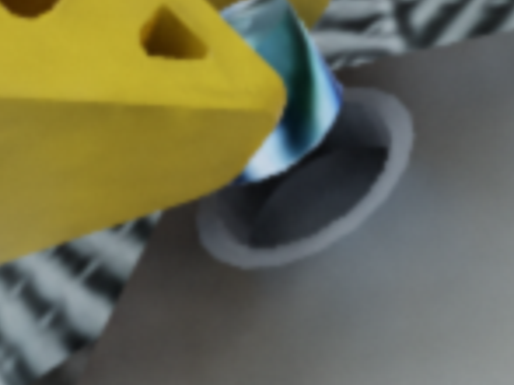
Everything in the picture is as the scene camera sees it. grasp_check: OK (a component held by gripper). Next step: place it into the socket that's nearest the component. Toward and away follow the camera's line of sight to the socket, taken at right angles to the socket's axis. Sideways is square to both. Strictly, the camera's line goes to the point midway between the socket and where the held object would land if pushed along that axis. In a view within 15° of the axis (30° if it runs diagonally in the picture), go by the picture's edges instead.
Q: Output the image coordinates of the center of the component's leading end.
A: (276, 133)
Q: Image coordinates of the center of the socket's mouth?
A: (299, 169)
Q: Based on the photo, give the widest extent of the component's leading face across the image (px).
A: 157 px
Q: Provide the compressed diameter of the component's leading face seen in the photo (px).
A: 71 px
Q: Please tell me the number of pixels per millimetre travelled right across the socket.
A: 8.7
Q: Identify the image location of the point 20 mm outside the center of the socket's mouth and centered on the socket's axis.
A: (209, 32)
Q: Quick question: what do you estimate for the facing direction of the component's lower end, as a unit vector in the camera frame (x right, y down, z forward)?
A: [0.42, 0.74, 0.52]
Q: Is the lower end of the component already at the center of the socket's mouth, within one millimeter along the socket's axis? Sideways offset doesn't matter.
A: no
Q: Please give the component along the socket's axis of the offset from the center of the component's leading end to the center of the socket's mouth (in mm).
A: 4.7 mm
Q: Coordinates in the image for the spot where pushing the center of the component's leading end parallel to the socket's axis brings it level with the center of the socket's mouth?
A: (296, 161)
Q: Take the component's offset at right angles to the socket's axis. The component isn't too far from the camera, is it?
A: Yes, it is.
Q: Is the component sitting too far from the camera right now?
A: Yes
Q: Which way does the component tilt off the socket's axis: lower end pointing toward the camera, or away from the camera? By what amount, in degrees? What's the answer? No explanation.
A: toward, 4°
